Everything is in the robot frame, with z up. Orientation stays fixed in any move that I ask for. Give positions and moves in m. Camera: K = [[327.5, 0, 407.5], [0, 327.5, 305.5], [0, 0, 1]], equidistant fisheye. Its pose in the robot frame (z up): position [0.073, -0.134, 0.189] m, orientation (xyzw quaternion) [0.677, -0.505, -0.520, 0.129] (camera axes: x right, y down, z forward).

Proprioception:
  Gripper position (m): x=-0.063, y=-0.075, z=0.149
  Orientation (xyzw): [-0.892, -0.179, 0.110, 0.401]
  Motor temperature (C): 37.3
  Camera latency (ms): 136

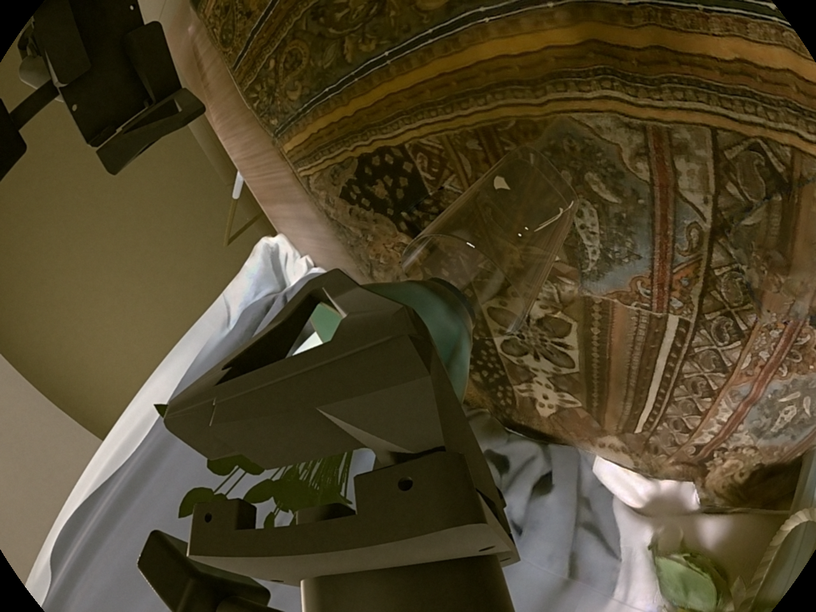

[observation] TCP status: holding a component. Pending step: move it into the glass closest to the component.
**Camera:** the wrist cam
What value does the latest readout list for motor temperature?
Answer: 37.3 C
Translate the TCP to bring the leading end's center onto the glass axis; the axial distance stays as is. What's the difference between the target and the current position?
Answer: x=0.003, y=-0.001, z=0.000
